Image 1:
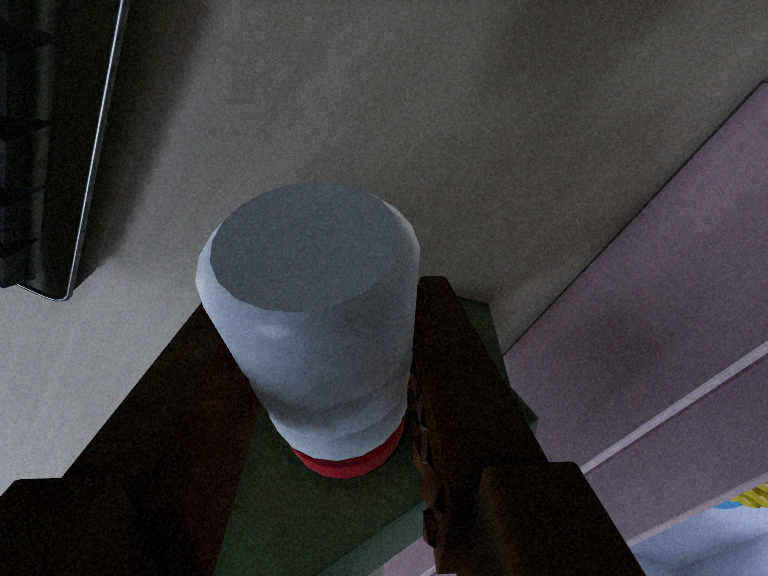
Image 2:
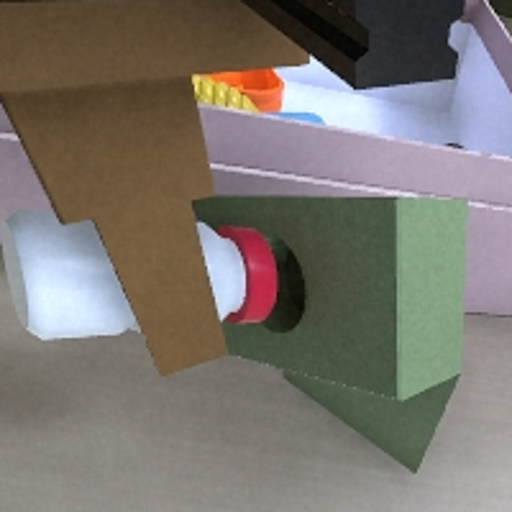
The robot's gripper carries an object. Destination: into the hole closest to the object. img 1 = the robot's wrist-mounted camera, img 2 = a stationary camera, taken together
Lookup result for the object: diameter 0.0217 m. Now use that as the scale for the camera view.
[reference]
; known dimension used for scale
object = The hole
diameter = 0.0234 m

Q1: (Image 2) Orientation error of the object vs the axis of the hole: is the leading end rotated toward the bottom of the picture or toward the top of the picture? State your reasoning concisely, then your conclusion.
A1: Leading end at [256, 275]
30 mm back along its center line: [108, 276]
If it were straight, that would be at [122, 291]
The difference has a component of 18.0 px toward the top of the picture
At about 5.66 px/mm, that's 18.0 / 5.66 = 3.2 mm
Its tail end leans asin(3.2 / 30) = 6° that way, so its leading end points toward the bottom of the picture
Answer: Down

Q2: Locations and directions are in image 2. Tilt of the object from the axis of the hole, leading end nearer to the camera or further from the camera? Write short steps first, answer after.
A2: If it were straight, the object would be seen about 53° from end-on
It's seen about 63° from end-on
Its tail end leans 63 - 53 = 10° further from the camera, so its leading end points nearer to the camera
Answer: Nearer

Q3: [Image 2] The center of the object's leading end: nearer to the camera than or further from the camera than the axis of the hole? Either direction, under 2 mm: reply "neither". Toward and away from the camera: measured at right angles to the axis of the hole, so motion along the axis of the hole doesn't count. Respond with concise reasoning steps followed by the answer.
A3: Image 2: leading end at [256, 275], hole at [271, 285]
Image 1: leading end at [346, 417], hole at [352, 412]
Let g be the gap along the axis, d the offset away from image 2's camera, and s the offset downward in image 2
s ≈ -2.5 mm
In image 2 it looks 2.9 mm out along the axis: 0.78 g + 0.62 d + 0.01 s = 2.9
In image 1 it looks -1.4 mm across the axis (right is positive): 1.0 d - 0.03 s = -1.4
Solving: g = 4.9 mm, d = -1.5 mm
Answer: neither

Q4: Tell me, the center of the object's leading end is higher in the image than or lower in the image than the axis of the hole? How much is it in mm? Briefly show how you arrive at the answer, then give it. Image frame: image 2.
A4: Leading end at [256, 275], hole at [271, 285]
Gap along the axis ≈ 4.8 mm
Pushed straight in, it lands at [273, 273]
Its miss has a component of 10.9 px toward the top of the picture
Scale that way ≈ 4.36 px/mm
Offset = 10.9 / 4.36 = 2.5 mm
Answer: 2.5 mm higher
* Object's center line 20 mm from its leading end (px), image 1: [334, 362]
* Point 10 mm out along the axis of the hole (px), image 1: [336, 391]
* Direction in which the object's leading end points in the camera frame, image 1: [0.02, 0.64, 0.76]
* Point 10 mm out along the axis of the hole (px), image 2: [236, 289]
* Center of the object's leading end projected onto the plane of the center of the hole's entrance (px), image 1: [354, 426]
